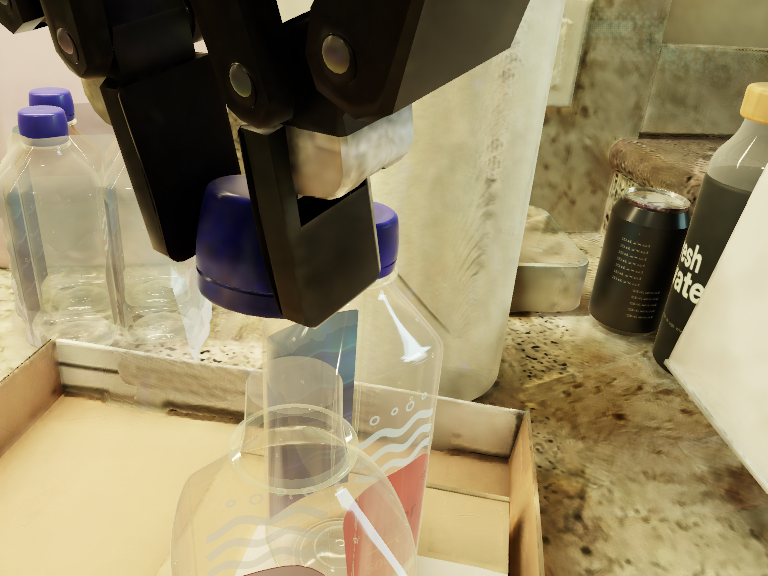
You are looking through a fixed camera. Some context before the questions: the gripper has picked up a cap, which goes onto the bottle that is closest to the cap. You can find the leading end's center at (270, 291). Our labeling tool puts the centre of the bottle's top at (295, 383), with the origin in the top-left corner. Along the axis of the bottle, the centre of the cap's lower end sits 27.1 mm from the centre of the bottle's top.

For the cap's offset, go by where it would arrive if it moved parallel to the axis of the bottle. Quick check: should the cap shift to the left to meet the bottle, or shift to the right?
It should shift to the right.

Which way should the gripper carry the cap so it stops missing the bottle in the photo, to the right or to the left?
It should carry it to the right.

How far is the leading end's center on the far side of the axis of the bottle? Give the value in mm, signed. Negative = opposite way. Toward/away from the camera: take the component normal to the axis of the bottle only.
-5.3

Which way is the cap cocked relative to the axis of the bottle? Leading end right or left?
left

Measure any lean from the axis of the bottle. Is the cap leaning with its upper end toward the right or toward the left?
Its upper end is leaning toward the right.
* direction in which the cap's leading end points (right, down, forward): [-0.15, 0.93, 0.32]
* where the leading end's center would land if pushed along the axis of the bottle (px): (271, 397)

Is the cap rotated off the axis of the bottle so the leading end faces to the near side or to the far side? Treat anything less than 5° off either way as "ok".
near side

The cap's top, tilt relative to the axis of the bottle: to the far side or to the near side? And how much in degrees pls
8° to the far side
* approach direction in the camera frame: [-0.07, 0.89, 0.46]
